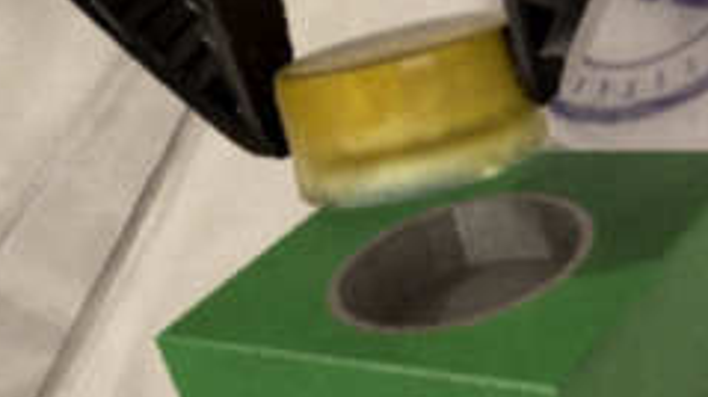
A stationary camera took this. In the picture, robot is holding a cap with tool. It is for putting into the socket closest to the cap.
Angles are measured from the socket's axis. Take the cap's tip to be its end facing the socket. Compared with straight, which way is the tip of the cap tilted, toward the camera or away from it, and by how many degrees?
Toward the camera, 8°
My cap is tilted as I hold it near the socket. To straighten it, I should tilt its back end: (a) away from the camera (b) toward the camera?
b
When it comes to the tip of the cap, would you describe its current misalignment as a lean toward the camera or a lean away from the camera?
Toward
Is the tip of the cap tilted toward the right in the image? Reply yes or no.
no
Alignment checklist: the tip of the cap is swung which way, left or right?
left
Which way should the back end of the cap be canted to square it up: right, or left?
It should be canted left.
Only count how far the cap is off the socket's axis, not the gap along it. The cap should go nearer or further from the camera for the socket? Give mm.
Further, 1.7 mm.
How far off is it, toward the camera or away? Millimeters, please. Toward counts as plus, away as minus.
+1.7 mm
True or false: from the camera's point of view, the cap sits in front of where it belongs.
True
